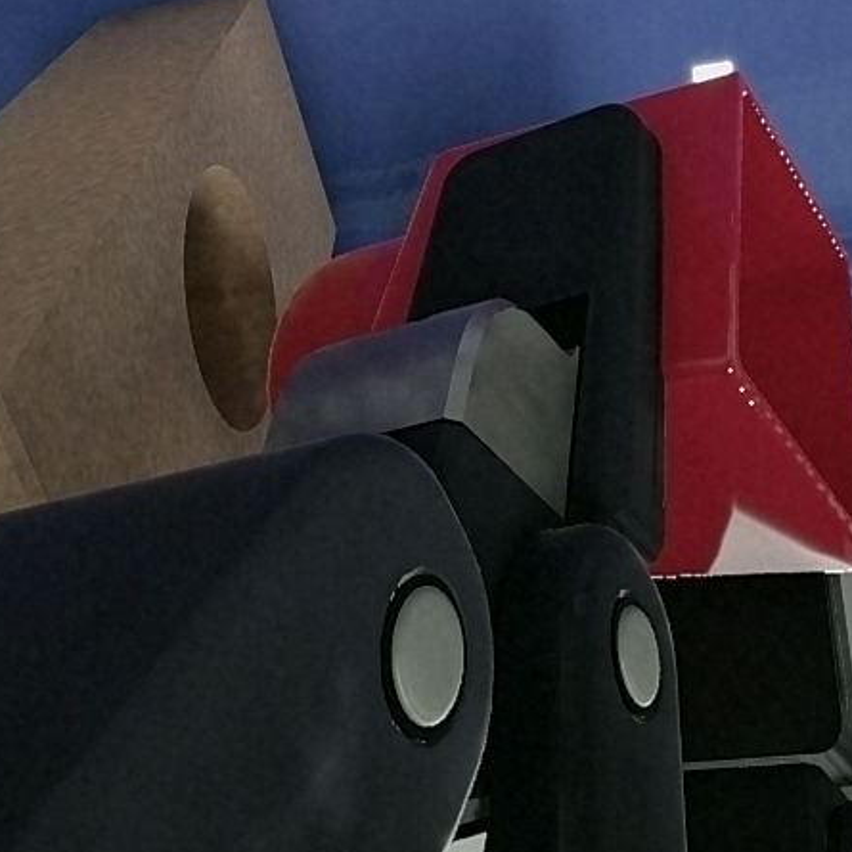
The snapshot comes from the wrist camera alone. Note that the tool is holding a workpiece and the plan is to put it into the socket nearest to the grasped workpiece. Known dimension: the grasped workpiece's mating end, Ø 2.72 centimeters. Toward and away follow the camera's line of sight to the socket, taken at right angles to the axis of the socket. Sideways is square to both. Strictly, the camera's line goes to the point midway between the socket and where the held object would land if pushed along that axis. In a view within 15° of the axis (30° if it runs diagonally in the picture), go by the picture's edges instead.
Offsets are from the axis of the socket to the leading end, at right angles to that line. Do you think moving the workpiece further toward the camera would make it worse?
Yes
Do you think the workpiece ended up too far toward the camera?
Yes
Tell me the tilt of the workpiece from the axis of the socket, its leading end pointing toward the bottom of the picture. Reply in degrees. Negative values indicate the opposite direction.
-2
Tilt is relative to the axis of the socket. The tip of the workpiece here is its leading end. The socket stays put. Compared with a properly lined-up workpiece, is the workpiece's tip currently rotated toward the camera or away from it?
The tip is rotated 29° away from the camera.
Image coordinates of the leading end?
(334, 377)
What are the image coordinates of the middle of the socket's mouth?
(235, 292)
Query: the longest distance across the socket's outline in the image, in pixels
268
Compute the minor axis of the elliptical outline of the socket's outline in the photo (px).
89
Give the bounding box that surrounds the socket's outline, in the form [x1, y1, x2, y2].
[184, 165, 277, 432]
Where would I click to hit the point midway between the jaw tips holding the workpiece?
(635, 256)
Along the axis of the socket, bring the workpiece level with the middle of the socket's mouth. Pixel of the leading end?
(231, 404)
